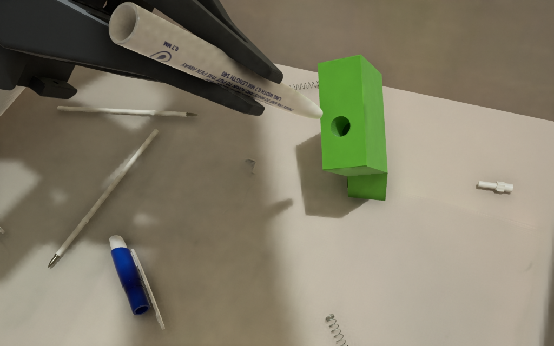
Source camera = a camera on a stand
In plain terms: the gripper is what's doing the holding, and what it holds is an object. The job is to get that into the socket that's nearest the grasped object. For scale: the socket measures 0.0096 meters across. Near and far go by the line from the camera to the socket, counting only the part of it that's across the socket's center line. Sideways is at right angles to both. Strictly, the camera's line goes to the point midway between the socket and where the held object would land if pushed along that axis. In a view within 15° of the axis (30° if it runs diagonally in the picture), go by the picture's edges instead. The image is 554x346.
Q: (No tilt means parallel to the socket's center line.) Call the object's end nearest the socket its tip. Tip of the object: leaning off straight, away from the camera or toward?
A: Toward
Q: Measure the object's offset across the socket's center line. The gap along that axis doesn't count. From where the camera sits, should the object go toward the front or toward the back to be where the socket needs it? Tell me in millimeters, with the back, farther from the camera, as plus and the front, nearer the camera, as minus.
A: -2 mm
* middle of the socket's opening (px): [340, 126]
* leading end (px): [318, 113]
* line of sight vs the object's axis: 29 deg
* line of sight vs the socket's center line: 23 deg
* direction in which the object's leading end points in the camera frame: [0.51, 0.10, 0.86]
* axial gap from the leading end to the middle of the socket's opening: 23 mm
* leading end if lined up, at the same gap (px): [320, 116]
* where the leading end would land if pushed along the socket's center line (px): [337, 123]
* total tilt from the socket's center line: 3 deg
